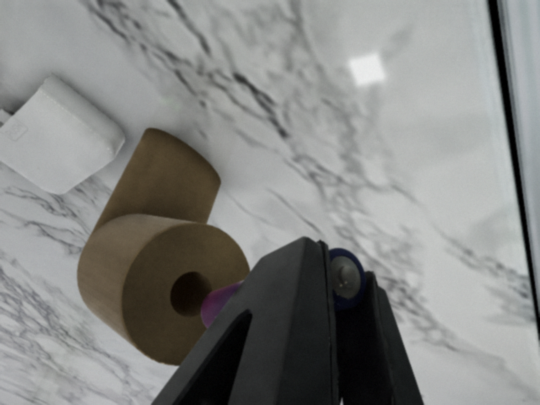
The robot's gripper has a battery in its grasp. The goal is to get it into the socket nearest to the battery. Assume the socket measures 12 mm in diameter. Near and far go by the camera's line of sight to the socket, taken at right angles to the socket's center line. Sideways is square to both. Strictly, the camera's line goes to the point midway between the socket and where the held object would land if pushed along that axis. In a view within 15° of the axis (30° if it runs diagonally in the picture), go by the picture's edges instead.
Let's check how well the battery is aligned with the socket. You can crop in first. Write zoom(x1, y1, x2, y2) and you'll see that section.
zoom(130, 260, 260, 390)
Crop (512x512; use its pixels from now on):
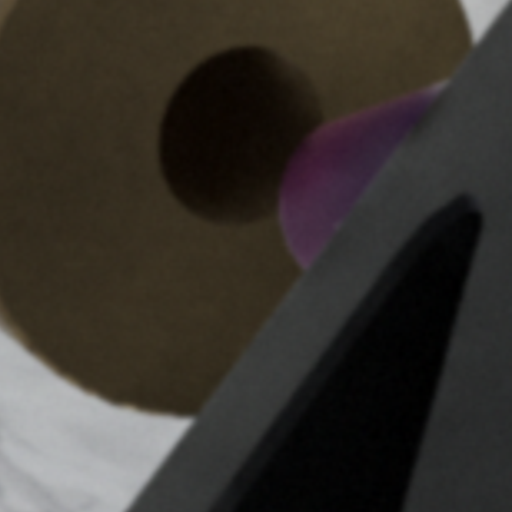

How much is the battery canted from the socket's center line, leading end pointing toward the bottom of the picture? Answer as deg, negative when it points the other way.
19
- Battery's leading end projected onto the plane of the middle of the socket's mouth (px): (215, 146)

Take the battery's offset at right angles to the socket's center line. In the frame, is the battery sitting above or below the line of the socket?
Below

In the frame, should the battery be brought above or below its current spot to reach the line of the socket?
Above
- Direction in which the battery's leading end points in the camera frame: [-0.56, 0.30, 0.77]

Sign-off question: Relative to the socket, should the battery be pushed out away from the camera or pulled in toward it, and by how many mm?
Out away from the camera, 1.5 mm

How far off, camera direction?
1.5 mm too close to the camera.
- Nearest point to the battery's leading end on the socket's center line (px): (381, 194)
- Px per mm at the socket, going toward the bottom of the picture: 15.3
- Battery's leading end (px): (351, 208)
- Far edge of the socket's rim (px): (314, 167)
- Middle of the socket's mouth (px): (242, 135)
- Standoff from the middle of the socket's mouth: 19.2 mm
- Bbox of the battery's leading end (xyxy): [272, 121, 426, 297]
